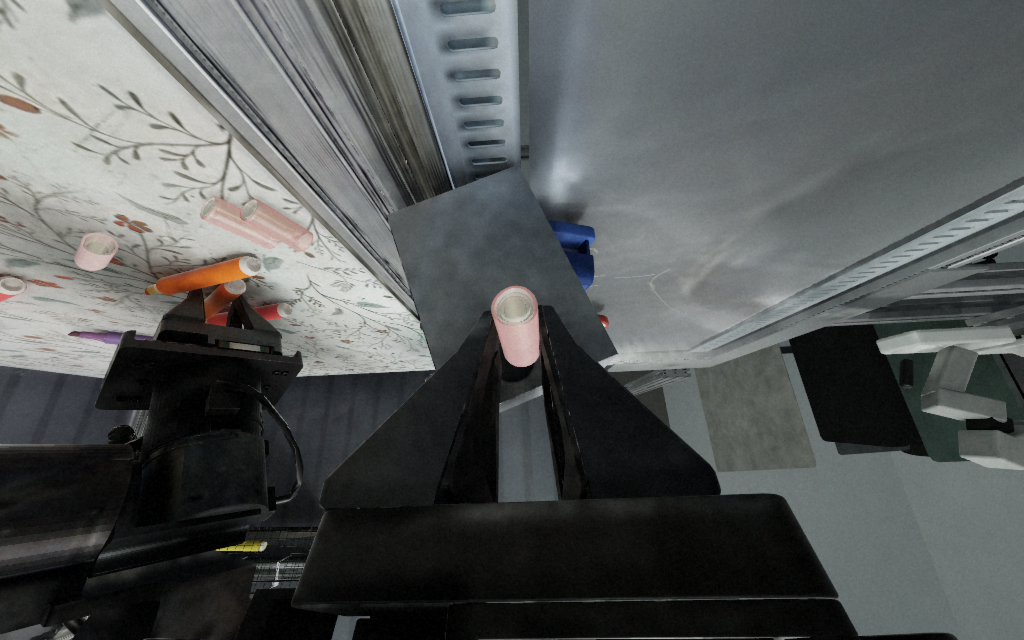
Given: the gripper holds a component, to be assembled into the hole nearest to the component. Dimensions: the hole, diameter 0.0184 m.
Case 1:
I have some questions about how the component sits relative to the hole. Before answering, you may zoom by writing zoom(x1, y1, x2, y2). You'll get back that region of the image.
zoom(460, 280, 570, 390)
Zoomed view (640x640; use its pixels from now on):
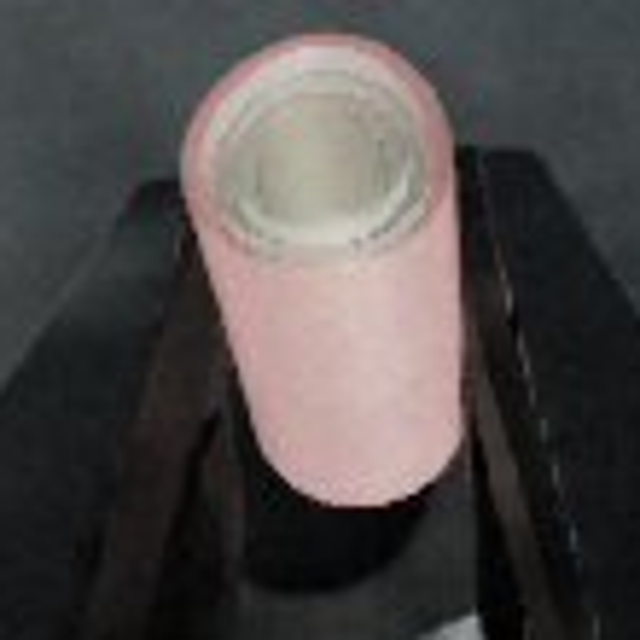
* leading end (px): [359, 405]
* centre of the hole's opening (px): [305, 467]
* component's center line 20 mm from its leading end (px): [338, 275]
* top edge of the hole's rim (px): [305, 344]
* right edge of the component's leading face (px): [467, 403]
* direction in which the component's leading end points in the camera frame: [0.09, 0.48, 0.87]
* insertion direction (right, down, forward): [0.08, 0.32, 0.94]
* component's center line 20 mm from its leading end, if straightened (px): [342, 327]
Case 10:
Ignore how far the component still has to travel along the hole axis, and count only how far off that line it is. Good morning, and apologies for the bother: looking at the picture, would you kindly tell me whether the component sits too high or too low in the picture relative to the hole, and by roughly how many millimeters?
Too high, by 3.0 mm
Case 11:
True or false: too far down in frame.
False
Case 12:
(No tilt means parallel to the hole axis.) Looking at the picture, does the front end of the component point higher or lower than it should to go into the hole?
lower
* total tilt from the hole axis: 10 degrees
